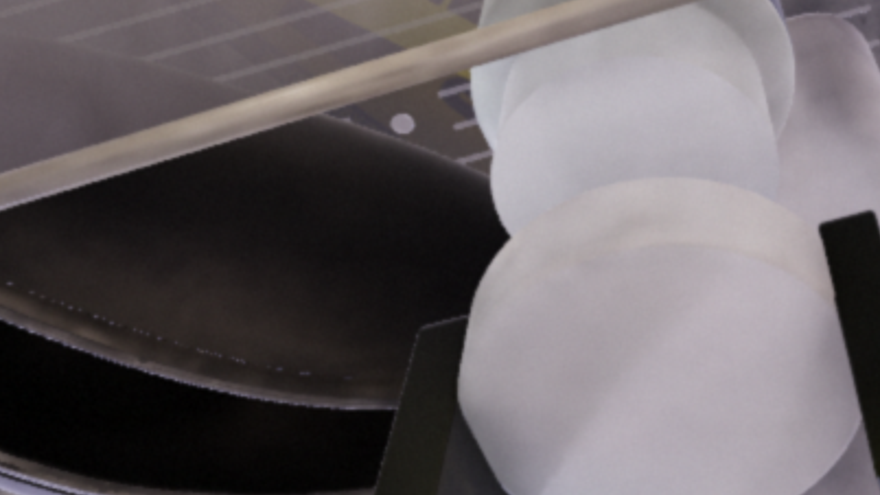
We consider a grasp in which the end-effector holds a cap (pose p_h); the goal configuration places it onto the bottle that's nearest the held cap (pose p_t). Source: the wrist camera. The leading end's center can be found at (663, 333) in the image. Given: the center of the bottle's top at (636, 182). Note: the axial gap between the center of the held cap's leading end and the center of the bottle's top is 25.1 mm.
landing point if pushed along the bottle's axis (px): (657, 206)
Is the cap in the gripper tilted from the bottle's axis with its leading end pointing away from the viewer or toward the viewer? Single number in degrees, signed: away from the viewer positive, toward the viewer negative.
0
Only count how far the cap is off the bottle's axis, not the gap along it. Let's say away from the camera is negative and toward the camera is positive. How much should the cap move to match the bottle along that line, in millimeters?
+4.5 mm
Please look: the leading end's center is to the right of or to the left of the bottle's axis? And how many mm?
right, 2.8 mm
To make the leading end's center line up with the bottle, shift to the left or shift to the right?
left
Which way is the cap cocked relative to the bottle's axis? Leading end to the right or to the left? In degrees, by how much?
0°
